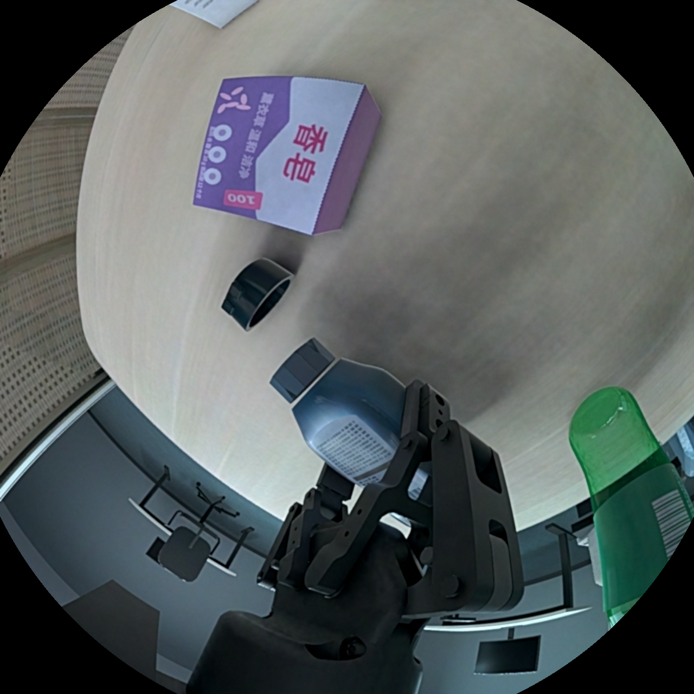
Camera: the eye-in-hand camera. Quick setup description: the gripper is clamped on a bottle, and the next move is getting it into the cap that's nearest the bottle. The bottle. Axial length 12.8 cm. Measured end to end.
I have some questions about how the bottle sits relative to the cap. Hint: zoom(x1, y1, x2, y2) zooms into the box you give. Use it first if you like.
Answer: zoom(160, 240, 440, 520)
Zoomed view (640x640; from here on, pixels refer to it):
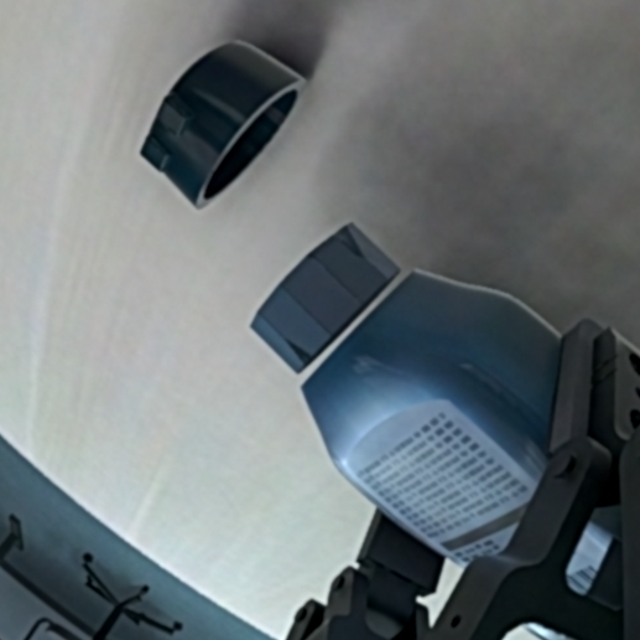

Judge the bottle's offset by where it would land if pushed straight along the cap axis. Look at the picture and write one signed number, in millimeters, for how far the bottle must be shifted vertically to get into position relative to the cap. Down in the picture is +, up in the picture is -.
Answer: -16.0 mm

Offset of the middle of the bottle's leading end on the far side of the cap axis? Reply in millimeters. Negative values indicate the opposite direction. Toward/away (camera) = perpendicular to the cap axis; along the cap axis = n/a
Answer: -1.2

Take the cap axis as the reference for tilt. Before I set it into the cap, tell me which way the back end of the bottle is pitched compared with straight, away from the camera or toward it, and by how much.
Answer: Toward the camera by 10°
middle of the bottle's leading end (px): (301, 275)
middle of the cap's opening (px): (251, 144)
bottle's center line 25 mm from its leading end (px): (376, 349)
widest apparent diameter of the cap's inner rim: 142 px
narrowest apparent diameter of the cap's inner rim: 27 px
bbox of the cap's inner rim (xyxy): [203, 89, 297, 198]
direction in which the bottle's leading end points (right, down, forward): [-0.72, -0.70, 0.04]
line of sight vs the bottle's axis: 81 degrees
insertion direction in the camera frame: [-0.75, -0.64, -0.13]
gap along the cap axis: 30.1 mm
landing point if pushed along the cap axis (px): (207, 194)
